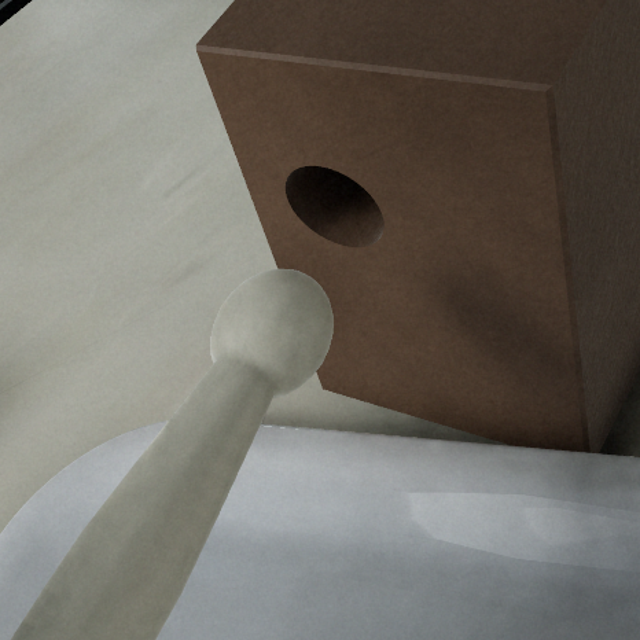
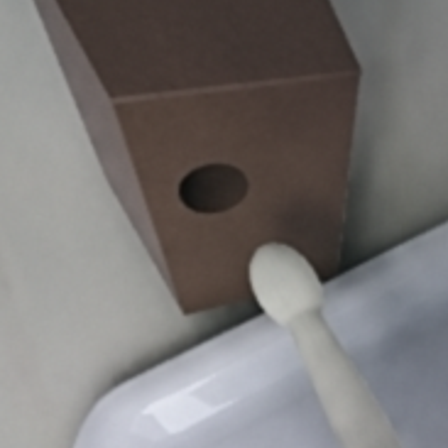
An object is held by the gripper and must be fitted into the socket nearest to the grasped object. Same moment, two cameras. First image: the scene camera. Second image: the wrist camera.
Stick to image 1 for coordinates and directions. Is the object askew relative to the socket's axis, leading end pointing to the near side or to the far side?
near side

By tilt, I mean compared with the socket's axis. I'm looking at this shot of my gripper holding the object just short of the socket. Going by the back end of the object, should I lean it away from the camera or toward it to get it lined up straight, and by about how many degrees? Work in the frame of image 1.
Toward the camera, 2°

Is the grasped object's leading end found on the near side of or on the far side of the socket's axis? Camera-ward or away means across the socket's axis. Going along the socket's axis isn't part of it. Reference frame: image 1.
near side

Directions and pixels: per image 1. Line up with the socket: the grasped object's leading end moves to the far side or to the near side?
far side

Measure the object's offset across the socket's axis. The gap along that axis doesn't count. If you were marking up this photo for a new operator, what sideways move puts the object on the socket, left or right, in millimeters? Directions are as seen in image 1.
Left, 2.5 mm

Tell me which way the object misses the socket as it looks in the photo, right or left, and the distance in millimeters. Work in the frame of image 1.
Right, 2.5 millimeters

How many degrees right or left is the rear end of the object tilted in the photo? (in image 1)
3° right.
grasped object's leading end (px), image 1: [304, 280]
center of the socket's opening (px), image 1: [333, 207]
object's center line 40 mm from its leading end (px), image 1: [152, 529]
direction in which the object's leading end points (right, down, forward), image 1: [0.48, -0.79, 0.39]
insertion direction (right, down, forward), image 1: [0.52, -0.74, 0.42]
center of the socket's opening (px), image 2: [214, 189]
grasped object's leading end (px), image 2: [266, 247]
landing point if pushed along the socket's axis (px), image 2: [231, 182]
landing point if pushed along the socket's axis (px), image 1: [357, 205]

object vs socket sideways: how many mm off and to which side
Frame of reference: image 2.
4.4 mm, right

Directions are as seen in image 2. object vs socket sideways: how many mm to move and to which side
4.4 mm, left

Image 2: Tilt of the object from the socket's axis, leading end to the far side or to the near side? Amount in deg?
near side, 4 deg

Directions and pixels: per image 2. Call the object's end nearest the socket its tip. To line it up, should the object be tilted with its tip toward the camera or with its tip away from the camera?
Tilt it 4° with its tip away from the camera.
